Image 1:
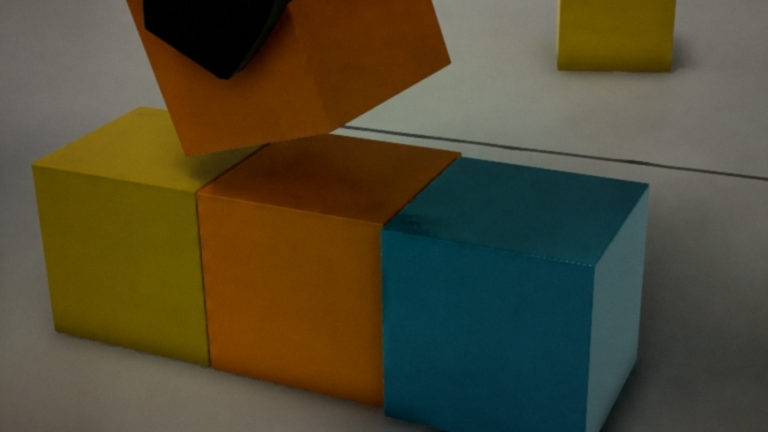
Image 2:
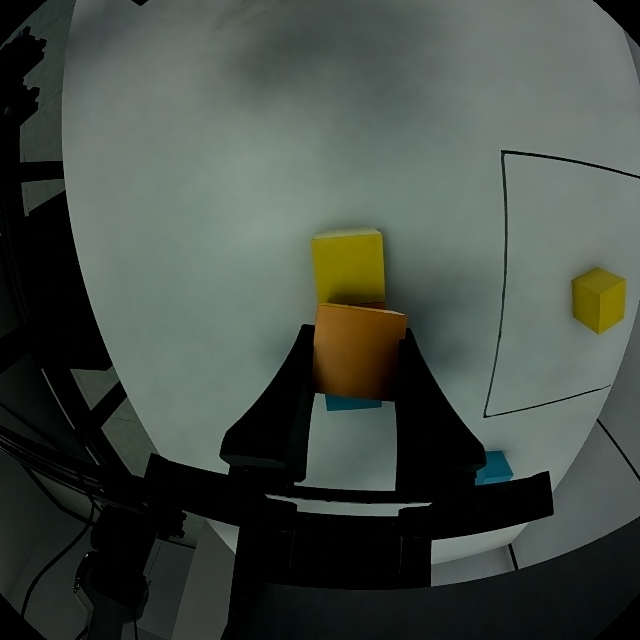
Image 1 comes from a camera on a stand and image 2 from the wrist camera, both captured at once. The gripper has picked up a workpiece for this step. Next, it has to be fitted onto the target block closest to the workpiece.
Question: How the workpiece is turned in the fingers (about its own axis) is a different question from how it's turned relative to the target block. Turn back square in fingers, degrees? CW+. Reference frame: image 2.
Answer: -5°
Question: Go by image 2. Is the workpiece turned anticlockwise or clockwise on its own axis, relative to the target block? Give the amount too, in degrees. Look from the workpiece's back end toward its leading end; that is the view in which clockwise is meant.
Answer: clockwise, 12°
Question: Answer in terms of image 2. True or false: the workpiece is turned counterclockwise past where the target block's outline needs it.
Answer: False
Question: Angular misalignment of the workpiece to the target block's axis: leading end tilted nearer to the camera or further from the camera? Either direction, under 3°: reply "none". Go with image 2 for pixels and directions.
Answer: further
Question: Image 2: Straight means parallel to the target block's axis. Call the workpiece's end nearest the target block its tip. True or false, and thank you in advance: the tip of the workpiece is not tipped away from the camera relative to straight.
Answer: False
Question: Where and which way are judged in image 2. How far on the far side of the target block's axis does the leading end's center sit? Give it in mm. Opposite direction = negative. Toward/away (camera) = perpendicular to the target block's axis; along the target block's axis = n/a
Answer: -2.6
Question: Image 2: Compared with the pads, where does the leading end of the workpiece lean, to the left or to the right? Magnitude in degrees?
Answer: left, 2°
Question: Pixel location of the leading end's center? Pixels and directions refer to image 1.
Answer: [319, 110]
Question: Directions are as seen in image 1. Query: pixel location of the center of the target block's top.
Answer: [333, 171]
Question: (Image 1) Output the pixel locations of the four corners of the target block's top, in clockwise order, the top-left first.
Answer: [194, 192], [292, 127], [463, 151], [384, 224]
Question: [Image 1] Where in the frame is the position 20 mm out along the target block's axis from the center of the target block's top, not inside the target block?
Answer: [330, 76]
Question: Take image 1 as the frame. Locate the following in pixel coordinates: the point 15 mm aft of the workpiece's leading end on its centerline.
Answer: [294, 38]
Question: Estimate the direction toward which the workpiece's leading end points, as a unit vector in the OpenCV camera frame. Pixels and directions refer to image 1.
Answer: [0.31, 0.92, 0.25]
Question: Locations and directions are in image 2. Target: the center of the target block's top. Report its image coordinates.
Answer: [353, 335]
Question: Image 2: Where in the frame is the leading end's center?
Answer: [354, 341]
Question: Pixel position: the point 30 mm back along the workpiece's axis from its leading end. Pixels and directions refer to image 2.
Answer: [356, 351]
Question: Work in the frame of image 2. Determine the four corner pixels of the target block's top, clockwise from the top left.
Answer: [317, 307], [385, 301], [386, 360], [324, 365]
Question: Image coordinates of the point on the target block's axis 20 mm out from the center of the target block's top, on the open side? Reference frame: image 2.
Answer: [355, 351]
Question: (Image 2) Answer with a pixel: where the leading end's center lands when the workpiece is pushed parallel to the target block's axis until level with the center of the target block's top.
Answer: [353, 331]
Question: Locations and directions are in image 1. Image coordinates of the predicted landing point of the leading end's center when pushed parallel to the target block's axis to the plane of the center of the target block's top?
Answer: [321, 170]
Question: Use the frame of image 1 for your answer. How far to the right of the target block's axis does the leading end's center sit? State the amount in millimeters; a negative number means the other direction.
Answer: -2.4
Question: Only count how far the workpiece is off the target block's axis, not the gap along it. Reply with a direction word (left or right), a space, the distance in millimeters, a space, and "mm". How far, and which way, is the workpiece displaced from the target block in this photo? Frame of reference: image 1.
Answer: left 2.4 mm
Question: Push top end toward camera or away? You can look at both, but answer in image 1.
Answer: toward
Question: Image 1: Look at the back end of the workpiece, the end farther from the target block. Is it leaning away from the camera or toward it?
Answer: Away
